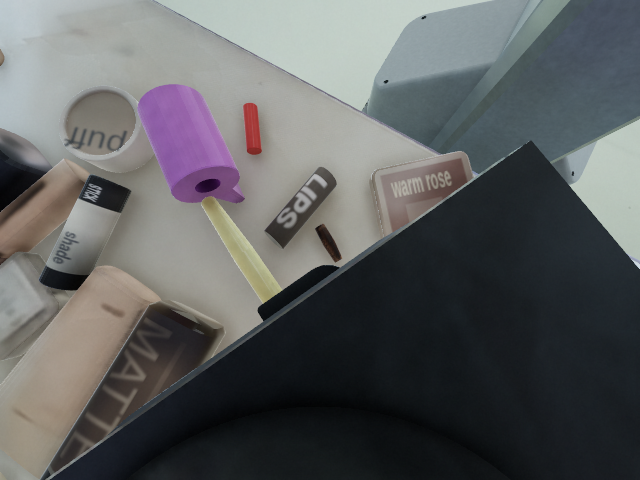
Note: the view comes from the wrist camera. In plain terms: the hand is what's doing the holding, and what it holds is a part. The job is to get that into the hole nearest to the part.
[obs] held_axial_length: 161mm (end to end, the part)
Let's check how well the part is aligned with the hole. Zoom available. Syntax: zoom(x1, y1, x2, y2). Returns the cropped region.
zoom(160, 150, 270, 260)
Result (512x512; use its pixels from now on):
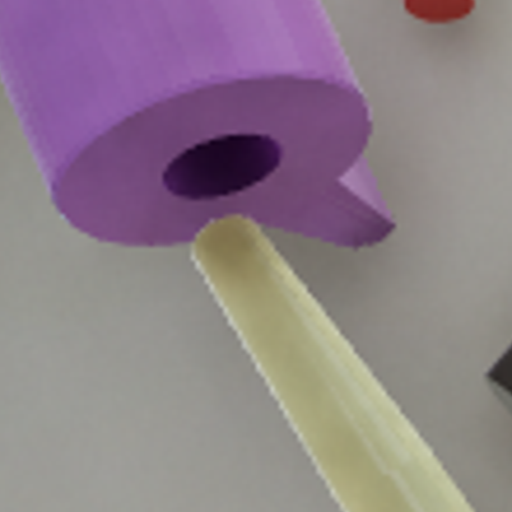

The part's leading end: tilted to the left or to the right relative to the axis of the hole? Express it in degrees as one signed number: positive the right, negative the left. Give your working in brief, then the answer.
Leading end at (218, 231)
30 mm back along its center line: (382, 464)
If it were straight, that would be at (332, 491)
The difference has a component of 56.5 px to the right
At about 10.42 px/mm, that's 56.5 / 10.42 = 5.4 mm
Its tail end leans asin(5.4 / 30) = 10° that way, so its leading end points to the left
So: -10

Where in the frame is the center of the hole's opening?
(223, 167)

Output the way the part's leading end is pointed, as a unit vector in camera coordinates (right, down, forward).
[-0.59, -0.80, 0.09]

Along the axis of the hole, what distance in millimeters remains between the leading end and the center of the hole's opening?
5.5 mm

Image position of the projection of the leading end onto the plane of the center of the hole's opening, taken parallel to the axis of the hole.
(197, 185)
